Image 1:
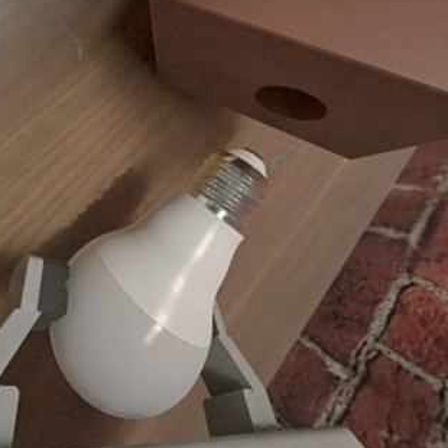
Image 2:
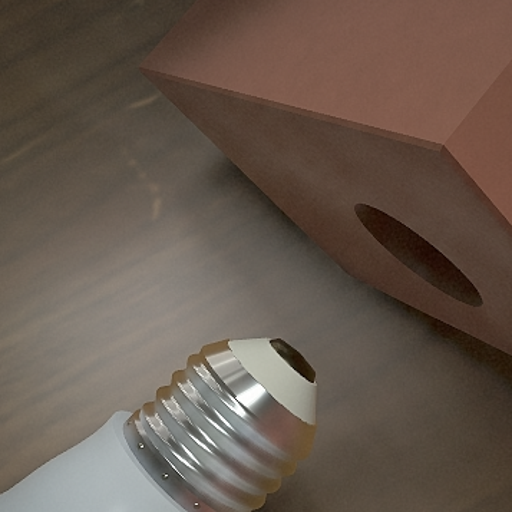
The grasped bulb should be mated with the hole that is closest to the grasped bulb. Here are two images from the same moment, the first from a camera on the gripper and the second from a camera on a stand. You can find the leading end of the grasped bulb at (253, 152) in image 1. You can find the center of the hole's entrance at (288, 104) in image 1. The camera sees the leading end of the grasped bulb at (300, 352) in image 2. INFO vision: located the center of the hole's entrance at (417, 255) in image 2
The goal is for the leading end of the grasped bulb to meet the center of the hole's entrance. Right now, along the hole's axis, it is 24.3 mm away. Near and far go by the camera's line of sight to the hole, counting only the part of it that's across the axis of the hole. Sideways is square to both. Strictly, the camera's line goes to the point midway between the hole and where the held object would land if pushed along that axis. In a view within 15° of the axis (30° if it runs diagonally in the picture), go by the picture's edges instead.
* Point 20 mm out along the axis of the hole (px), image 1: (266, 149)
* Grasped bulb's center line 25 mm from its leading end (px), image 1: (213, 204)
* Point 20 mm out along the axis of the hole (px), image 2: (341, 351)
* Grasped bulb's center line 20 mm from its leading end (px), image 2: (215, 442)
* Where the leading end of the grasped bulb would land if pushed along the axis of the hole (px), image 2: (391, 237)
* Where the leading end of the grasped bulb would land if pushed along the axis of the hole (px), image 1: (281, 96)
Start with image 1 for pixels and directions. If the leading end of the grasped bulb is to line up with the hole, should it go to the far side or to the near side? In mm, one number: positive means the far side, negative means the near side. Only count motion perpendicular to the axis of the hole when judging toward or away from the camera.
4
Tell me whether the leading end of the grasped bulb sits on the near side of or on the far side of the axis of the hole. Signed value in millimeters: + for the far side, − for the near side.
-4
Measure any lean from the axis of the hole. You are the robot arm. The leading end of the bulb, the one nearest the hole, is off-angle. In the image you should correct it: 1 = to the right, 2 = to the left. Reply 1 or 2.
2
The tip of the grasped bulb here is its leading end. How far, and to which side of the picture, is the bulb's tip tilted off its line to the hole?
11° to the right
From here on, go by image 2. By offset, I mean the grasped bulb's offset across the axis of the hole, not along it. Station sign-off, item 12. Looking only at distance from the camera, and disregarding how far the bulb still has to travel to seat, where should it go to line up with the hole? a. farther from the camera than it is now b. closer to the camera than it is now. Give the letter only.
b
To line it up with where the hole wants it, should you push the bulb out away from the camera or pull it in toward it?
Pull in
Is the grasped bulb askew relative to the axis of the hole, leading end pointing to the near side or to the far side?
Near side
